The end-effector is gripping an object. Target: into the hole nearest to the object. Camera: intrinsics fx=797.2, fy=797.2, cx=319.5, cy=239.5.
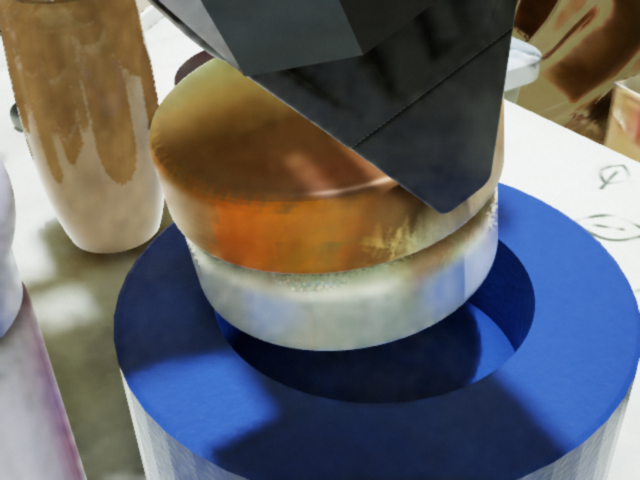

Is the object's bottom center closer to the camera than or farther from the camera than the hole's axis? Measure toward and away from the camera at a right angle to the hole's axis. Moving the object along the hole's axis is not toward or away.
Farther

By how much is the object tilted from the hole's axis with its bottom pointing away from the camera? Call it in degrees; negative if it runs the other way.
4

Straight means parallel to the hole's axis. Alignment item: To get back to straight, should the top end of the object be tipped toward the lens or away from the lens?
The top end should be tipped 4° away from the lens.

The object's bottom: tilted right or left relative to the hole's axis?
Right

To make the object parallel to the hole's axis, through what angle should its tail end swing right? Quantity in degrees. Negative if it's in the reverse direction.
6

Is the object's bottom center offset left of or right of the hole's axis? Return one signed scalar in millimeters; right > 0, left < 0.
-6
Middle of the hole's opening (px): x=372, y=285
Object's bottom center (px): x=345, y=243
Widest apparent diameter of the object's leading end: 300 px
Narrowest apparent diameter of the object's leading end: 189 px
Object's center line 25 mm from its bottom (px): x=331, y=152
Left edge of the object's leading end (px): x=201, y=256
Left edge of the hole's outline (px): x=215, y=285
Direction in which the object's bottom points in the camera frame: [0.14, 0.77, 0.62]
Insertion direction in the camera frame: [0.03, 0.82, 0.58]
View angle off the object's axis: 51°
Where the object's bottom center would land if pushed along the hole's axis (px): x=346, y=267
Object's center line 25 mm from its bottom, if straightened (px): x=344, y=147
